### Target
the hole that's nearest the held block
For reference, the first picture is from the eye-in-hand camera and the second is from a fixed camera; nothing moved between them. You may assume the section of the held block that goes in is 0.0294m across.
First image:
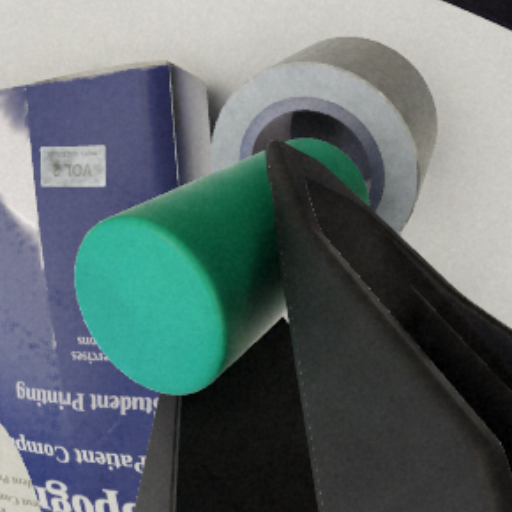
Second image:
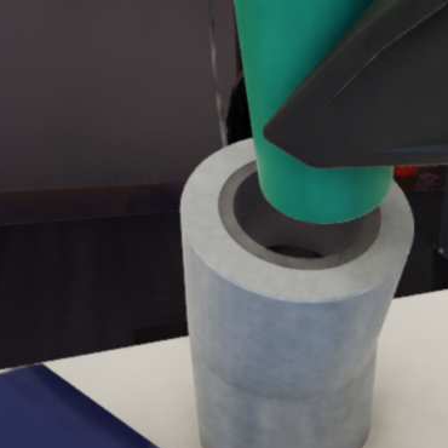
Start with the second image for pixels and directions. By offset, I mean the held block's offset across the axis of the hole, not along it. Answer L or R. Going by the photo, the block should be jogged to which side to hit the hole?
L

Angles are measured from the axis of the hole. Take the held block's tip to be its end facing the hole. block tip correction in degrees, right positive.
-10
